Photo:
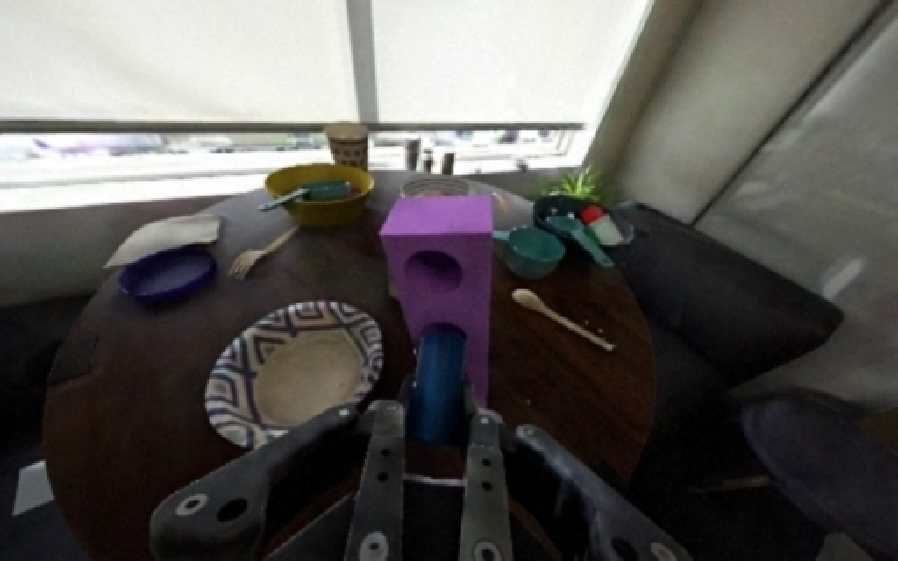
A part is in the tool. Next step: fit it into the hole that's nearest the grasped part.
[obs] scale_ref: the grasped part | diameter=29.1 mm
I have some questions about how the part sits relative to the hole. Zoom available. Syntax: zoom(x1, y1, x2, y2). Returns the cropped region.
zoom(330, 280, 530, 480)
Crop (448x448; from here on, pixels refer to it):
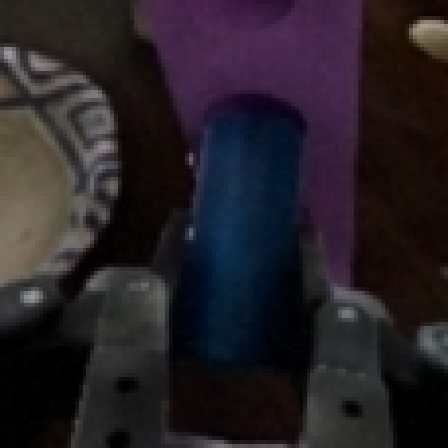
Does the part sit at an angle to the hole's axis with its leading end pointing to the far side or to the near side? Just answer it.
Near side
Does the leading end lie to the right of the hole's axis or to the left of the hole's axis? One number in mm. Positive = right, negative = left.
0.4
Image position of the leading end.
(255, 133)
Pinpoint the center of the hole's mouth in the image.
(254, 126)
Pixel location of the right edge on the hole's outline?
(306, 132)
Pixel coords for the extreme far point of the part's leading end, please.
(252, 153)
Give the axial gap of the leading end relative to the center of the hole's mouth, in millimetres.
3.0 mm
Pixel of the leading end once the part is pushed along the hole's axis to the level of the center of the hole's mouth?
(256, 125)
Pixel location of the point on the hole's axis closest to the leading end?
(253, 134)
